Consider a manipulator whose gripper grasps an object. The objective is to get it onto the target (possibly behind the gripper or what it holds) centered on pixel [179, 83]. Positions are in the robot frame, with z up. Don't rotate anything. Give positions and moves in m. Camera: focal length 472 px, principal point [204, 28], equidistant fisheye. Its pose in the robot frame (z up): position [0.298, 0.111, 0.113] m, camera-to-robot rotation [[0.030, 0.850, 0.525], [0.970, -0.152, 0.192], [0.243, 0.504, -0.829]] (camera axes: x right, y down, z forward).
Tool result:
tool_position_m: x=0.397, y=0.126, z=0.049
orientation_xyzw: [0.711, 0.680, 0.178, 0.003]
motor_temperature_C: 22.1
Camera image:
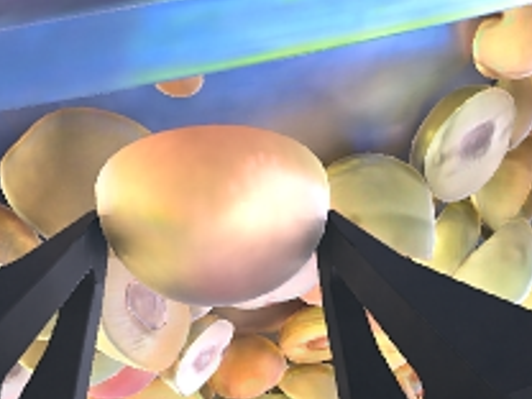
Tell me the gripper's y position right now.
0.126 m
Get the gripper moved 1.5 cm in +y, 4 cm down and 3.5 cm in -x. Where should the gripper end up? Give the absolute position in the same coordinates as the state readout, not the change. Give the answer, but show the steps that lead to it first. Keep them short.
Now at x=0.397, y=0.126, z=0.049
Move by x=-0.035, y=0.015, z=-0.040
x: 0.397 - 0.035 = 0.362
y: 0.126 + 0.015 = 0.141
z: 0.049 - 0.040 = 0.009
Answer: x=0.362, y=0.141, z=0.009
